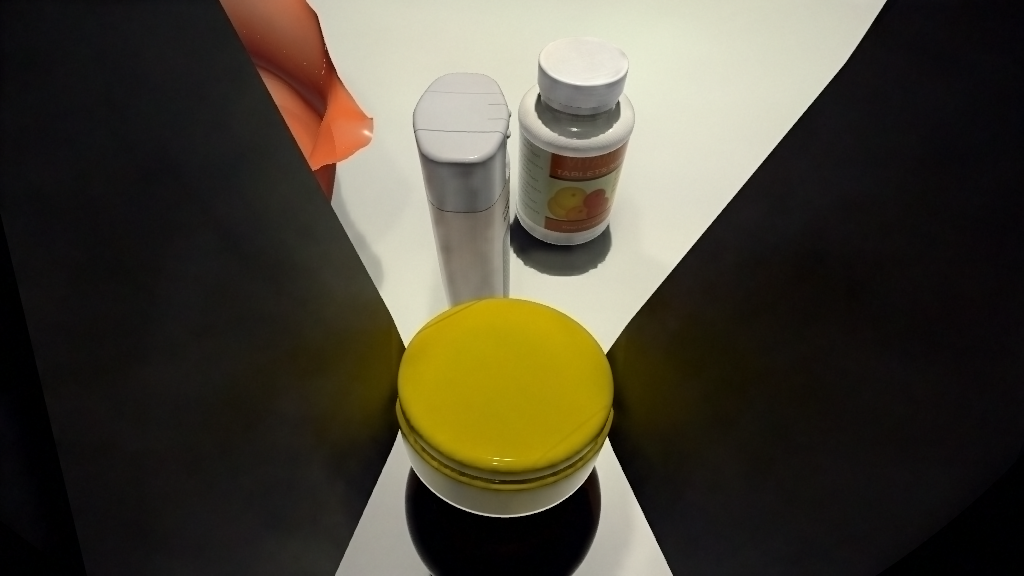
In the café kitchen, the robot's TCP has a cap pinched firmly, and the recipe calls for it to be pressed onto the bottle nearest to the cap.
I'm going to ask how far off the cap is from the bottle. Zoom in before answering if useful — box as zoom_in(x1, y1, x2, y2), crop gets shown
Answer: zoom_in(310, 156, 730, 576)
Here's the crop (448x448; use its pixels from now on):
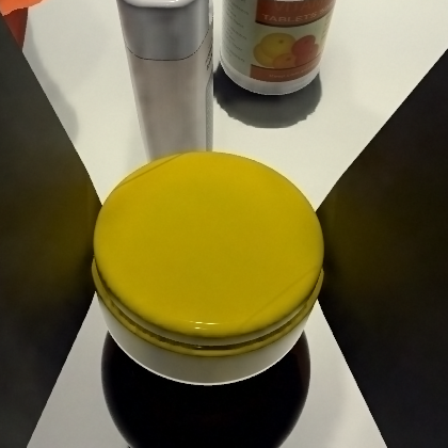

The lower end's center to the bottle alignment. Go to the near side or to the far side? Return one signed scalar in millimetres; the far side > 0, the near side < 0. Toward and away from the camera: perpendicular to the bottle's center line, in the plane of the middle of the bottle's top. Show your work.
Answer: Lower end at (205, 278), bottle at (205, 322)
Gap along the axis ≈ 9.7 mm
Pushed straight on, it lands at (205, 296)
Its miss has a component of 26.7 px to the far side
Scale that way ≈ 5.01 px/mm
Offset = 26.7 / 5.01 = 5.3 mm
Answer: -5.3

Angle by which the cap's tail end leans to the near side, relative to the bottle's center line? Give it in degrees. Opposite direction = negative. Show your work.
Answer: If it were straight, the cap would be seen about 21° from end-on
It's seen about 34° from end-on
Its tail end leans 34 - 21 = 13° to the far side, so its lower end points to the near side
Answer: -13

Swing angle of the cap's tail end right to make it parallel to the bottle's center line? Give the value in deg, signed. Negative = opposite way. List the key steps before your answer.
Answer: Lower end at (205, 278)
10 mm back along its center line: (208, 245)
If it were straight, that would be at (205, 257)
The difference has a component of 3.0 px right
At about 5.76 px/mm, that's 3.0 / 5.76 = 0.5 mm
Its tail end leans asin(0.5 / 10) = 3° that way, so its lower end points left
Answer: -3
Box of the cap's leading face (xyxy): [98, 200, 311, 385]
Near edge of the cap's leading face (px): (207, 385)
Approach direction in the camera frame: [-0.01, 0.58, 0.82]
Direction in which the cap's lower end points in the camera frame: [-0.06, 0.75, 0.66]
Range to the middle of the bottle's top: 10.9 cm
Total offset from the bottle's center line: 5.3 mm
